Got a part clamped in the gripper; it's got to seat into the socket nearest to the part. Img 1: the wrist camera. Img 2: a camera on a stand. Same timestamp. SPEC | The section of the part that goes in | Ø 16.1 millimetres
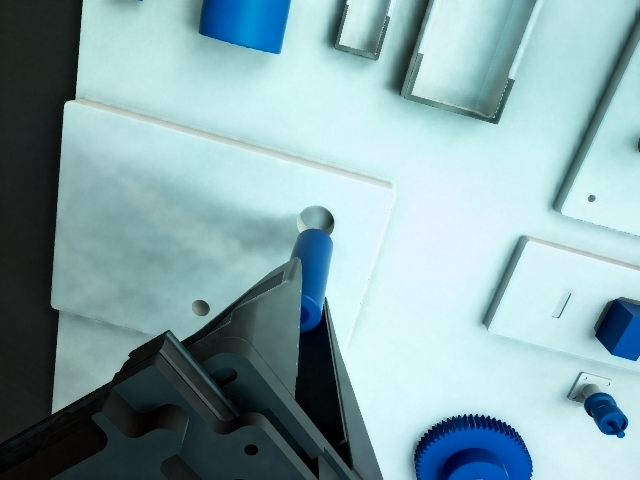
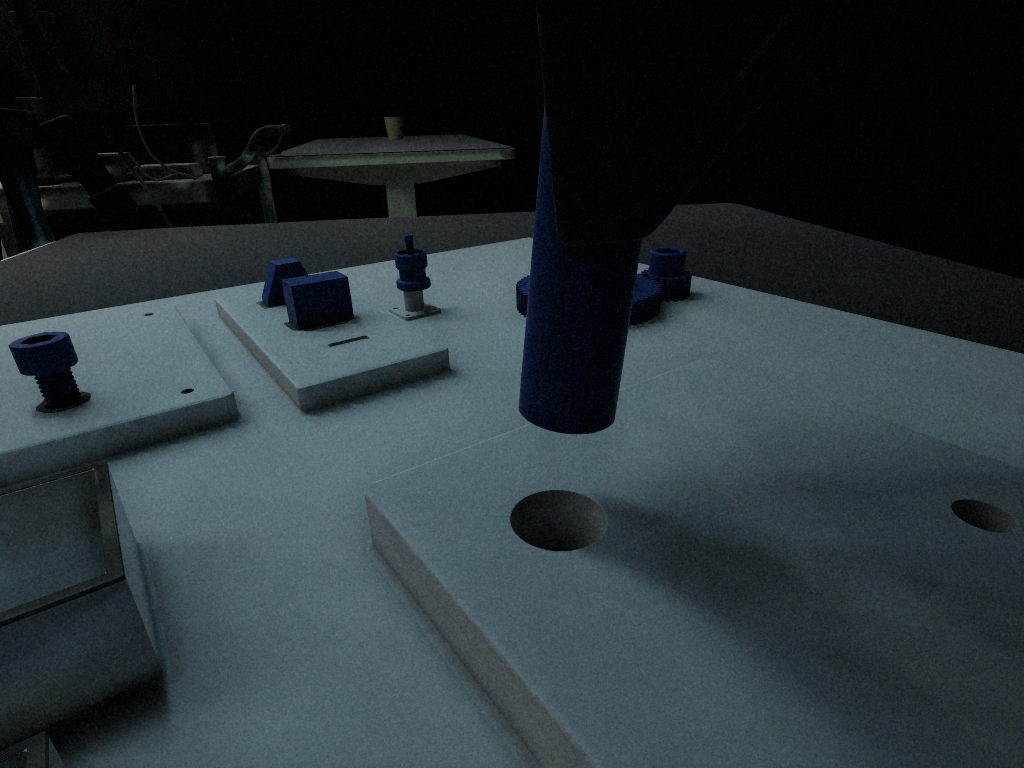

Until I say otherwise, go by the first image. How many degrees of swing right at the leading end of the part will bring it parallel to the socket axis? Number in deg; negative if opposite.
0
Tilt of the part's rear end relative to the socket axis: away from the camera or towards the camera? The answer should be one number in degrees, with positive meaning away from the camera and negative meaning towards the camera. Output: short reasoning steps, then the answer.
Leading end at x=314, y=245
30 mm back along its center line: x=304, y=283
If it were straight, that would be at x=307, y=274
The difference has a component of 8.9 px away from the camera
At about 2.49 px/mm, that's 8.9 / 2.49 = 3.6 mm
Its rear end leans asin(3.6 / 30) = 7° that way, so its leading end points towards the camera
Answer: 7
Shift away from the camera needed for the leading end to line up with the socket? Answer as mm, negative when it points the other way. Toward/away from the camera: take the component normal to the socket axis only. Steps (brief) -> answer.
The first image: leading end at x=314, y=245, socket at x=315, y=223
The second image: leading end at x=566, y=414, socket at x=558, y=517
Let g be the gap along the axis, d the offset away from the first image's camera, and s the offset to the right in the first image
s ≈ 1.8 mm
In the first image it looks 8.9 mm out along the axis: 0.33 g + 0.95 d - 0.01 s = 8.9
In the second image it looks 16.9 mm out along the axis: 0.79 g + 0.41 d + 0.46 s = 16.9
Solving: g = 18.9 mm, d = 2.8 mm
Answer: -2.8
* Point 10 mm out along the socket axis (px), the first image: x=313, y=230
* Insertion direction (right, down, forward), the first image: [0.07, -0.35, 0.93]
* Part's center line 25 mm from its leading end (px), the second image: x=584, y=264
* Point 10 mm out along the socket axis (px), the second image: x=559, y=469
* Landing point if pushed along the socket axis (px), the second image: x=564, y=506
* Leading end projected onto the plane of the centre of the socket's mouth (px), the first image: x=317, y=230
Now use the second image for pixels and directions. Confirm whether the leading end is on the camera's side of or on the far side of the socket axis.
Far side
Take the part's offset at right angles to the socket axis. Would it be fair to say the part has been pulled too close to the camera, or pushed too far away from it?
pushed
